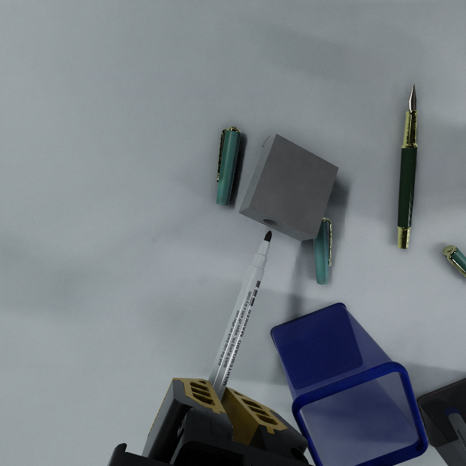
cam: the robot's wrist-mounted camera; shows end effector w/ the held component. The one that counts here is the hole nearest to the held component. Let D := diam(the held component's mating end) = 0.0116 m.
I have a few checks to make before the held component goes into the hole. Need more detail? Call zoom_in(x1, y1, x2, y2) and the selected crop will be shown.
zoom_in(210, 200, 310, 300)
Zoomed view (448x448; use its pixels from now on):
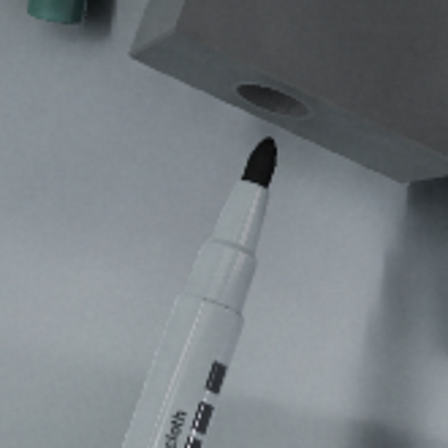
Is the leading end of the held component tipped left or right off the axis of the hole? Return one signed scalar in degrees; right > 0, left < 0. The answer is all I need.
0
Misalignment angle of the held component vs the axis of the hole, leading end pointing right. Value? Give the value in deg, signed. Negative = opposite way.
0
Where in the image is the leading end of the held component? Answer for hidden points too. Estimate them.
(270, 138)
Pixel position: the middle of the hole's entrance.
(272, 100)
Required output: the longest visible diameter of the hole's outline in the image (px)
75
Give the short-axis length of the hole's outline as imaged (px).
21
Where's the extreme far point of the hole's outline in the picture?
(269, 110)
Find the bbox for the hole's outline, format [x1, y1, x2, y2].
[237, 84, 308, 116]
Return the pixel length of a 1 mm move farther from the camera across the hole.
1.7
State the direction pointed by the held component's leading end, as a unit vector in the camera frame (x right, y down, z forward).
[0.35, -0.91, 0.23]
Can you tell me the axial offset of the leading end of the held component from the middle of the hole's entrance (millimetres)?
6.1
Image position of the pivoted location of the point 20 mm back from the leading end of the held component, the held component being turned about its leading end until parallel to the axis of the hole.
(229, 253)
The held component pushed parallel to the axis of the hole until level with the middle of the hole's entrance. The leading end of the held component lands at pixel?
(282, 104)
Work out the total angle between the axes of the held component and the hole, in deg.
1
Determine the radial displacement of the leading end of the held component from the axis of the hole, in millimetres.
1.7
